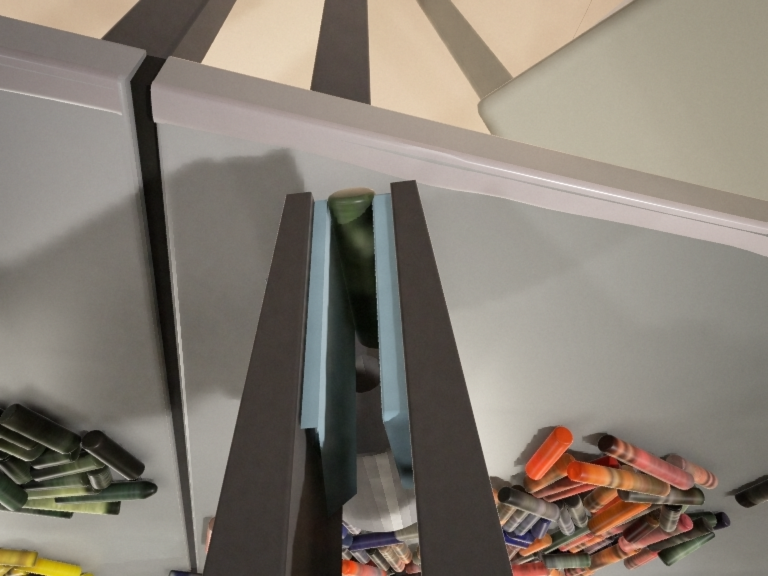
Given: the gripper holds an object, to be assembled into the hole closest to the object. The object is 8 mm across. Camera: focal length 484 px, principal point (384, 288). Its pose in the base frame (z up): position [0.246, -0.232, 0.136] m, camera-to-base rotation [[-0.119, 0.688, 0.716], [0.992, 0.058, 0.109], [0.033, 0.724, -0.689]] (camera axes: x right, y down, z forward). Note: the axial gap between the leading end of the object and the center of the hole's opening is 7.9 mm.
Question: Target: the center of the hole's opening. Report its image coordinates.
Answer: (361, 373)
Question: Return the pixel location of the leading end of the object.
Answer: (378, 340)
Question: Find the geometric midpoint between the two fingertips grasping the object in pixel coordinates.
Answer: (363, 253)
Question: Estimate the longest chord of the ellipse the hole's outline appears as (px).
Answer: 45 px
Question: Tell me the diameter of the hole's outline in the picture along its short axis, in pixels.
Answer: 37 px
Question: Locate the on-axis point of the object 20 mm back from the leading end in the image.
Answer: (363, 260)
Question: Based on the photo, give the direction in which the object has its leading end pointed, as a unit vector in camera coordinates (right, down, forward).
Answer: [0.12, 0.77, 0.62]
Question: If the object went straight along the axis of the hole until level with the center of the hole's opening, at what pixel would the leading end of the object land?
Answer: (382, 362)
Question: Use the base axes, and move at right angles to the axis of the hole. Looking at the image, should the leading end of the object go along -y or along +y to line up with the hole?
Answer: -y
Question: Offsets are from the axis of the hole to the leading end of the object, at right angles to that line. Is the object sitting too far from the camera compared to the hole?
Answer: Yes
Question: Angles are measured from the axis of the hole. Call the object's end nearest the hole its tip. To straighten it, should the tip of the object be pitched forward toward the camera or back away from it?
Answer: The tip should be pitched back away from the camera.
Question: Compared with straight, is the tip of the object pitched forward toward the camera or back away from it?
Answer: The tip is pitched forward toward the camera.
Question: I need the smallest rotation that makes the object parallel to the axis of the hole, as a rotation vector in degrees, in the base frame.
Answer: [-2, 8, -1]
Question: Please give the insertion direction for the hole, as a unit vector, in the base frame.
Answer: [0.98, 0.22, 0.00]
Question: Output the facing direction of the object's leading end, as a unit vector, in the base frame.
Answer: [0.96, 0.23, 0.13]
